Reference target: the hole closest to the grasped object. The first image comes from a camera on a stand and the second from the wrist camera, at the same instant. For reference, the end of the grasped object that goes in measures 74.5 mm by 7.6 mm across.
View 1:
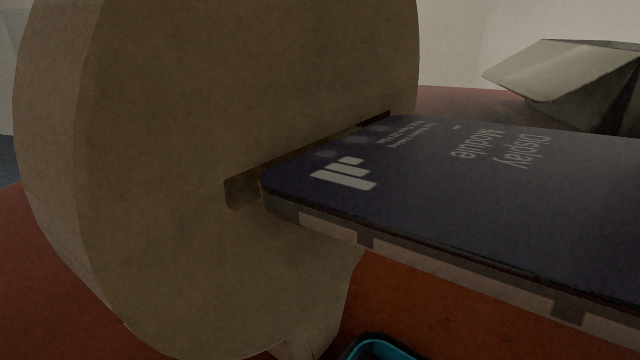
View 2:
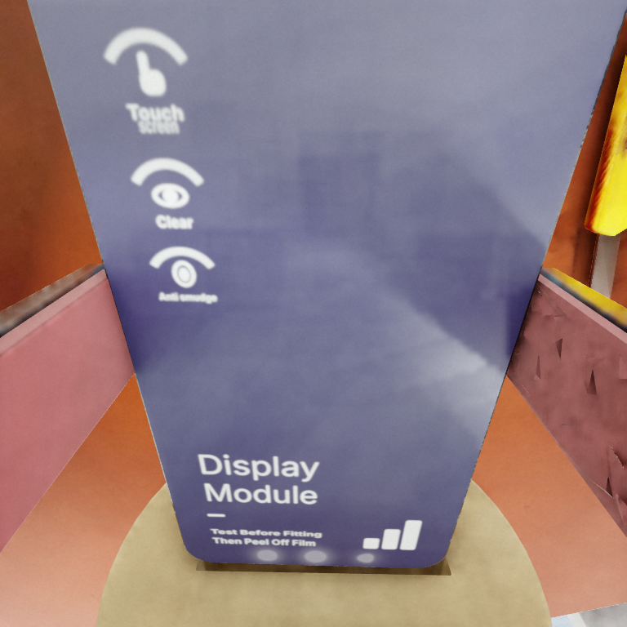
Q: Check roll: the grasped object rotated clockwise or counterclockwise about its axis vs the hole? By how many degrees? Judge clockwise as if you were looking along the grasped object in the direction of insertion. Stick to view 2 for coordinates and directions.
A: 0.5° clockwise
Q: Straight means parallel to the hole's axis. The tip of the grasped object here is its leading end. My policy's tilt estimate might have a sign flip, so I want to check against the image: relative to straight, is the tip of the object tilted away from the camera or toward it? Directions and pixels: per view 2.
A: The tip is tilted away from the camera.
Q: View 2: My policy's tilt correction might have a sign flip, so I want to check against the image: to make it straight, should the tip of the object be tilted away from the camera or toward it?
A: The tip should be tilted toward the camera.
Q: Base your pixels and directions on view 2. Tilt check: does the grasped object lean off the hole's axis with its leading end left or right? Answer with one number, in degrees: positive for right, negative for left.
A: -0.4
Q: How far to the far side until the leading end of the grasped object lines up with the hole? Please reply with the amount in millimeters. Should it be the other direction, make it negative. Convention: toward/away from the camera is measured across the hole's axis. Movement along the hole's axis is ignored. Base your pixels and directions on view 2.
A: 0
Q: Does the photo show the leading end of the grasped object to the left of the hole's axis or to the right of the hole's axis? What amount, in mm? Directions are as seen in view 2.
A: 3 mm left
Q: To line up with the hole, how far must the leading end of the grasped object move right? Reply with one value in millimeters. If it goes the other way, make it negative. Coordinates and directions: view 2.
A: 3
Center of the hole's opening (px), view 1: [330, 148]
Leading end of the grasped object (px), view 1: [341, 148]
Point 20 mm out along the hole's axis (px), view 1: [394, 166]
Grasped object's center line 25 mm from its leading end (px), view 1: [425, 164]
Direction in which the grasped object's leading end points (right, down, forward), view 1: [-0.80, -0.21, 0.56]
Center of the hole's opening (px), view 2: [323, 558]
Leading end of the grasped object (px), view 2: [314, 554]
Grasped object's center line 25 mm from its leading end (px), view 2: [315, 503]
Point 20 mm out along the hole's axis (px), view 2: [324, 515]
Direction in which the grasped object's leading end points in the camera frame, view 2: [-0.01, 0.85, 0.53]
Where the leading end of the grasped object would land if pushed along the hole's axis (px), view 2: [314, 558]
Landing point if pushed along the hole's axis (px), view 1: [335, 146]
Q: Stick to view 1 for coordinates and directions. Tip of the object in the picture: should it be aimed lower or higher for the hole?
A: higher
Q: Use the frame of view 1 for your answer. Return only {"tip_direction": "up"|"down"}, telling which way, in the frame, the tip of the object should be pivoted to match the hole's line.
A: {"tip_direction": "up"}
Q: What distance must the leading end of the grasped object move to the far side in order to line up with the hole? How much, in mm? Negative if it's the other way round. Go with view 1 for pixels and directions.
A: -2
